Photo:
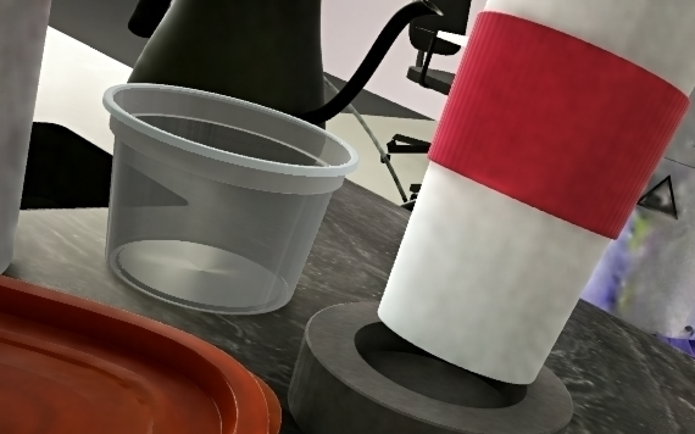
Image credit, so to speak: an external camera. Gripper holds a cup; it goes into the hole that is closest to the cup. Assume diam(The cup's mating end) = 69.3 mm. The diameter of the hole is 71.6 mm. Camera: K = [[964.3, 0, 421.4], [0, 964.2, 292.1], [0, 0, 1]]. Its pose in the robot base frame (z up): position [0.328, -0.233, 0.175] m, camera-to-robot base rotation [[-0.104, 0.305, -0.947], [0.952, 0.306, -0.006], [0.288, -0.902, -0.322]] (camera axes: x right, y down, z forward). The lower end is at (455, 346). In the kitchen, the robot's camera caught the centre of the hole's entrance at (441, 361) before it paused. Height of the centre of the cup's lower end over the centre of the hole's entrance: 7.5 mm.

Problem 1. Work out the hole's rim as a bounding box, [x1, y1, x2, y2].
[354, 321, 527, 408]
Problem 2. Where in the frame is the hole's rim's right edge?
(527, 391)
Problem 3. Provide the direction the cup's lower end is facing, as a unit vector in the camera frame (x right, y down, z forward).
[-0.39, 0.91, 0.16]
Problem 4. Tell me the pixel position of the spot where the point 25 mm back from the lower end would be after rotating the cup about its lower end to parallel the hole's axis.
(474, 289)
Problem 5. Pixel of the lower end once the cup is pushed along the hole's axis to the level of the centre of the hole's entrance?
(449, 362)
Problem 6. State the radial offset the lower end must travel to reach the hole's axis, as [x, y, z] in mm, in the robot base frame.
[1.8, -3.3, 0.0]
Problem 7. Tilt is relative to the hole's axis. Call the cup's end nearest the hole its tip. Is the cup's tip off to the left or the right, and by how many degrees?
The left, 5°
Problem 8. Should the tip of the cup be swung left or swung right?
It should be swung right.
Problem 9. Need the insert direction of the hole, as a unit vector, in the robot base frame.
[0.00, 0.00, -1.00]
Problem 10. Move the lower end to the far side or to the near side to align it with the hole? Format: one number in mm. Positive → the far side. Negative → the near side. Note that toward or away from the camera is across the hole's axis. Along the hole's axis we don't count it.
-1.9
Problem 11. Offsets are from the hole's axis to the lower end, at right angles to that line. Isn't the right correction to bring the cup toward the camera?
Yes
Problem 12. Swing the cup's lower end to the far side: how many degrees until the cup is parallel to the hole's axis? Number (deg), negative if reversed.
10
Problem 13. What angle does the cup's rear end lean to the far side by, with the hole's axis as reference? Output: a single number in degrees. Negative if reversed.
10
